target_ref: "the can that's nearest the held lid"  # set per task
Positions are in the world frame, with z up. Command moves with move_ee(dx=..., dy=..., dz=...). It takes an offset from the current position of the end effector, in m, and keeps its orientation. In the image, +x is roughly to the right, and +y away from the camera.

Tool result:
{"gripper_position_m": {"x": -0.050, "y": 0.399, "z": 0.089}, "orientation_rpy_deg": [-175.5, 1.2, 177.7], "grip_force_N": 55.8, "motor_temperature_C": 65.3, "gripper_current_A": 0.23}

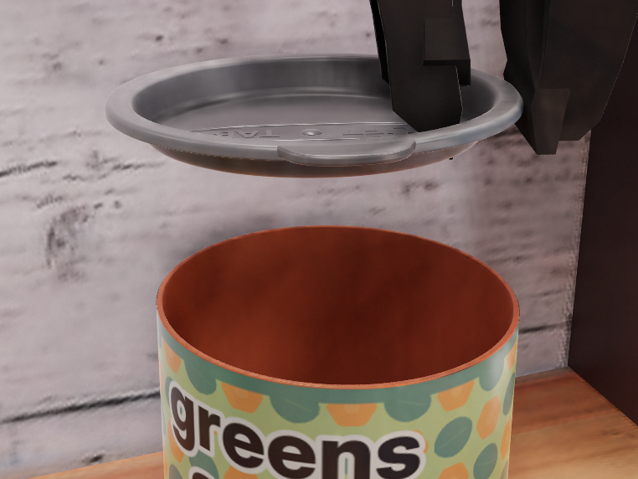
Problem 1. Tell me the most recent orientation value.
[-175.5, 1.2, 177.7]
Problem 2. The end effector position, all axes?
{"x": -0.050, "y": 0.399, "z": 0.089}
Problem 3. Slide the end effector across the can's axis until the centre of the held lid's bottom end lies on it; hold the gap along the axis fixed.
move_ee(dx=0.005, dy=0.008, dz=0.000)
